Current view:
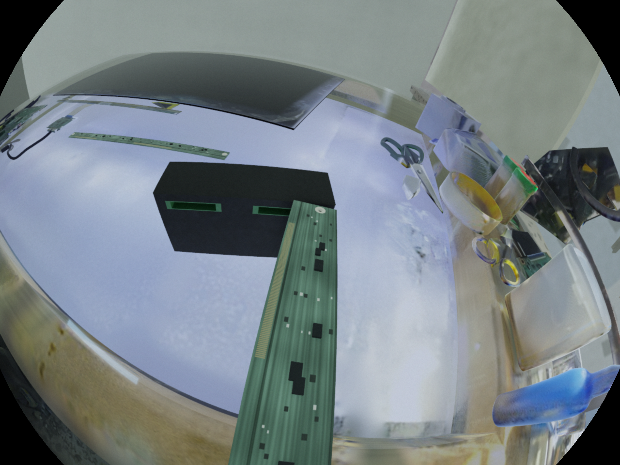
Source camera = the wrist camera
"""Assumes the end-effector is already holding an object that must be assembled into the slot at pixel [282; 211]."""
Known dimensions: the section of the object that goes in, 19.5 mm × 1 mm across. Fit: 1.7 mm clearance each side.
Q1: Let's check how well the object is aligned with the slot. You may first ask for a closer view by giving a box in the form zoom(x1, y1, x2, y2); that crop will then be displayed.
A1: zoom(190, 120, 420, 350)
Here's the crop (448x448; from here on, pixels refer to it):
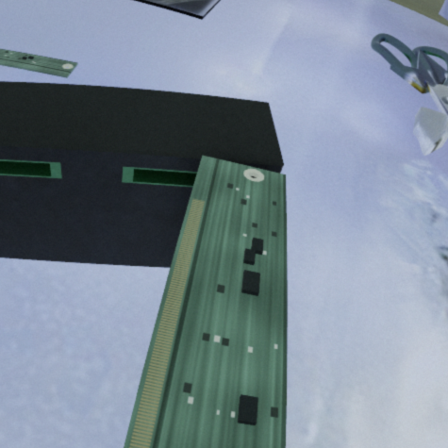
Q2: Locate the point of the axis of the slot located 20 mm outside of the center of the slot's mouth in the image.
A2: (182,246)
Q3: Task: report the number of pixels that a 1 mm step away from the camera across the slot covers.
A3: 2.9
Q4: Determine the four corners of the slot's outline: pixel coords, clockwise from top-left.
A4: (133,168), (228,175), (225,188), (132,181)
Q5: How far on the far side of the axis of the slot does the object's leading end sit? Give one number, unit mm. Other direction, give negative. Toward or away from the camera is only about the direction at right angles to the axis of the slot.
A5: -5.8
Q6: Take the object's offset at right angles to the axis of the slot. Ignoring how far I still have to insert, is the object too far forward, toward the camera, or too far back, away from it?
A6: It's too far forward.
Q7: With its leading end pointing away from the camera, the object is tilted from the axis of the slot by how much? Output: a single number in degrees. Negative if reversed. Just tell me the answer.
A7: +15
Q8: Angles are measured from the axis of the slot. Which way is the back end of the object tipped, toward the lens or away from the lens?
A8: Toward the lens
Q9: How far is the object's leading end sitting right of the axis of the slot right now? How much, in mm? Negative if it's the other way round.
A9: +14.9
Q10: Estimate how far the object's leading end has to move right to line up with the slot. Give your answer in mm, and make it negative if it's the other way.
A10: -14.9
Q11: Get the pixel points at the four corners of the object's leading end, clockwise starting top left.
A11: (202,155), (285,174), (284,178), (201,159)
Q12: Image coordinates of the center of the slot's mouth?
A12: (180,178)
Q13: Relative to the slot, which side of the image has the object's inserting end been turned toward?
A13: Right
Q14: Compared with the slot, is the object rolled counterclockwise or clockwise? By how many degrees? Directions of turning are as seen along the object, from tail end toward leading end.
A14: 0°
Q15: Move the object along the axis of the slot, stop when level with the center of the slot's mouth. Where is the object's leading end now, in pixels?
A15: (242,155)
